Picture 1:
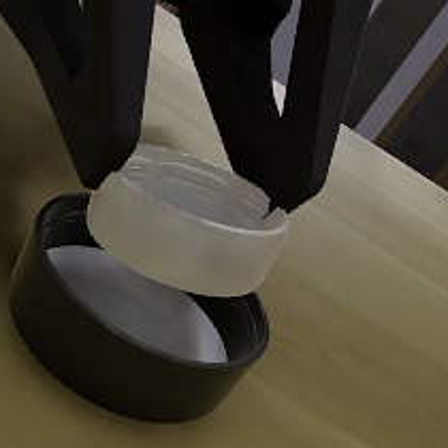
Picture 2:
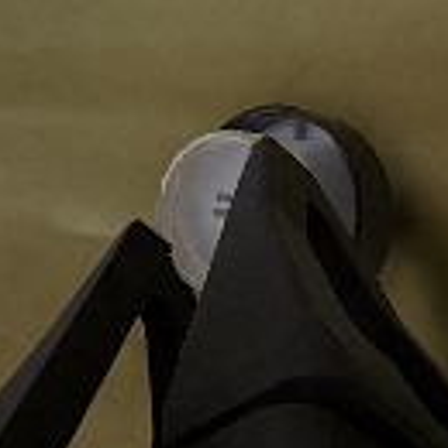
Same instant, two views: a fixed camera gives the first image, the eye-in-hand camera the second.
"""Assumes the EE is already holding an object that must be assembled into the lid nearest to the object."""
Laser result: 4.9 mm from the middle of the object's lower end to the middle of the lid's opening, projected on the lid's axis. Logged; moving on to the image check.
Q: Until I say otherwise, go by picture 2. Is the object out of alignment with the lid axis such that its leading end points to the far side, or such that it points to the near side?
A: Far side

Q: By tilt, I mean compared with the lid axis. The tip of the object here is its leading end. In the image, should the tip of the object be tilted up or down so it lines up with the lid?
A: down
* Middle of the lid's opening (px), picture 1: (160, 270)
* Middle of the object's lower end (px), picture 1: (174, 246)
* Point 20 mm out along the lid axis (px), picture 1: (223, 168)
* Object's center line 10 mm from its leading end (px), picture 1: (197, 190)
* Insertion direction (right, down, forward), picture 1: [-0.47, 0.72, 0.52]
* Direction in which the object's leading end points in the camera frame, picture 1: [-0.33, 0.81, 0.49]
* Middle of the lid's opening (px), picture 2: (266, 211)
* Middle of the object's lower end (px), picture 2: (251, 212)
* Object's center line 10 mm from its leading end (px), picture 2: (227, 212)
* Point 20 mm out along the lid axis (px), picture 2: (202, 206)
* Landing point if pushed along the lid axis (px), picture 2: (266, 213)
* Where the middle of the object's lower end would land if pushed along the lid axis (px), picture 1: (160, 269)
